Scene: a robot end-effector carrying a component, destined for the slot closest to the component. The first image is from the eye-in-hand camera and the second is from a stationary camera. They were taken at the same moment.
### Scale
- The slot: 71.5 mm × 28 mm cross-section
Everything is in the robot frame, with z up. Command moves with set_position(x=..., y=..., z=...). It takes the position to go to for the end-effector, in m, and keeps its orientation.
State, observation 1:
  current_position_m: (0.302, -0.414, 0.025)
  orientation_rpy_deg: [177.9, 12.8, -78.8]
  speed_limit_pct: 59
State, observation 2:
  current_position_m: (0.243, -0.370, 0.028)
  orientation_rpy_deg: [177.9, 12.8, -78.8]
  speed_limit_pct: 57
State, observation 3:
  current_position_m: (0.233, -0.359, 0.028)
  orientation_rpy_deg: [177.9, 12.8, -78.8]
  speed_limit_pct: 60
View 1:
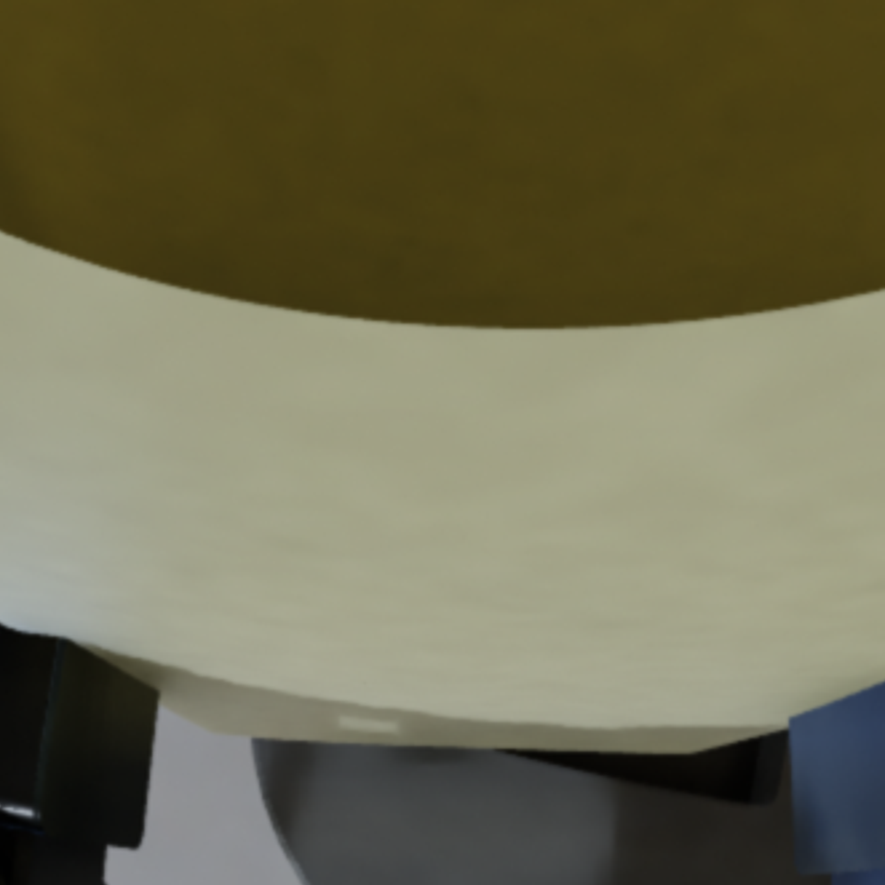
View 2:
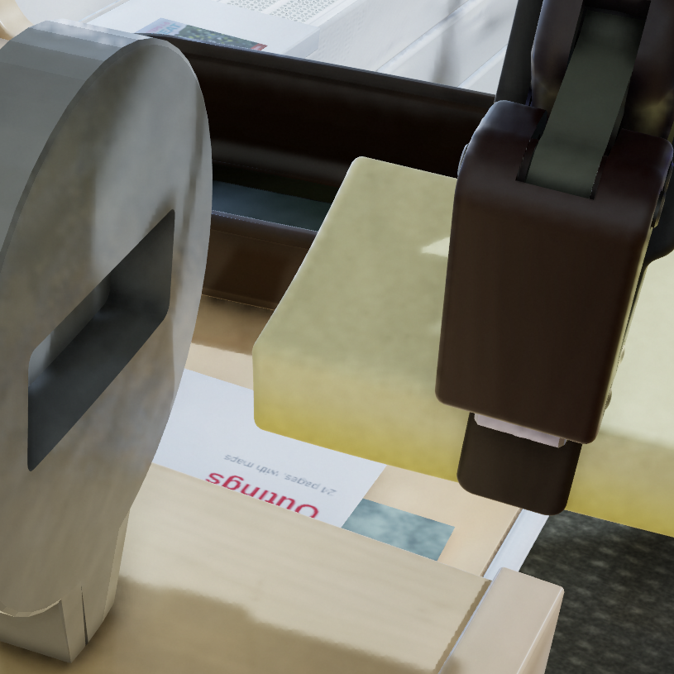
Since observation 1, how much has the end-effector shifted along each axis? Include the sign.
(-0.069, 0.055, 0.003)
